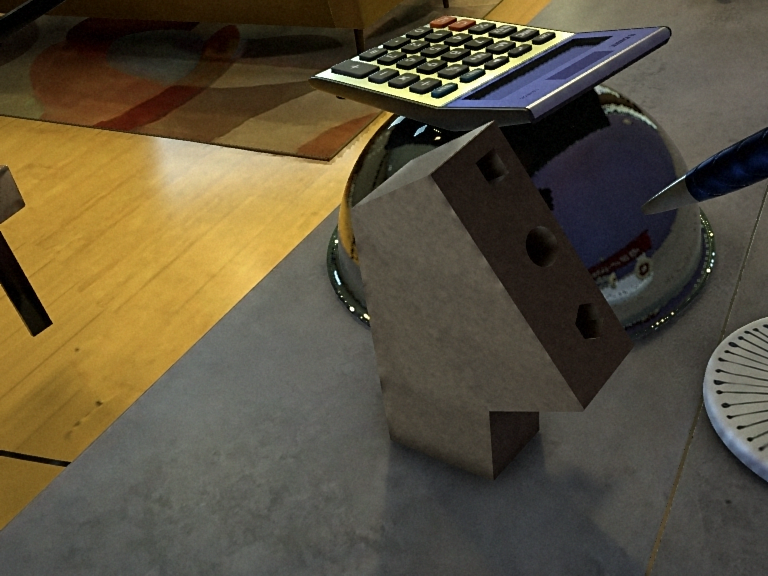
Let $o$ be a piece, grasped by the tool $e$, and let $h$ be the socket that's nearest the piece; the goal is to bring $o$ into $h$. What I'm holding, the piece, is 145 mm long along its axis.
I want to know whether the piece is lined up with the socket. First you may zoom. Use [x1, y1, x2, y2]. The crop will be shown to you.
[398, 20, 768, 390]
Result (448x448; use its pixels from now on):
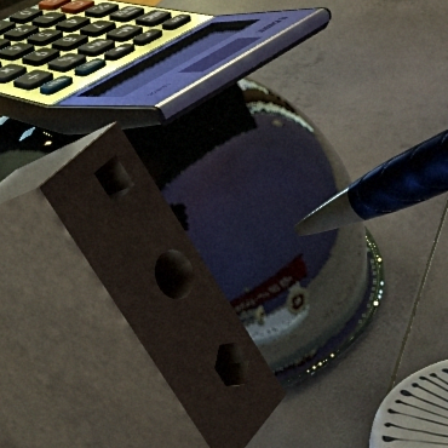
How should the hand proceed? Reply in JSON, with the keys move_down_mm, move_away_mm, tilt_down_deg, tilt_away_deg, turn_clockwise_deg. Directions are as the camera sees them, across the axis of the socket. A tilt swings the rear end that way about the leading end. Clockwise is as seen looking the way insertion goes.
{"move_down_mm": 2.7, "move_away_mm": -6.1, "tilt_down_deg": 9, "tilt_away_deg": -5, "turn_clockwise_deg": 0}
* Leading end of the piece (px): [298, 230]
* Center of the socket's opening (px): [174, 274]
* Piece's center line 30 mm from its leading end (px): [426, 171]
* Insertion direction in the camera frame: [-0.52, 0.13, 0.84]
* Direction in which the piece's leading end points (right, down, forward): [-0.54, 0.30, 0.79]
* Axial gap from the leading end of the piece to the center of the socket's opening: 33.1 mm
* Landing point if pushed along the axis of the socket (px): [189, 259]
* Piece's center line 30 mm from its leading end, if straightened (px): [426, 195]
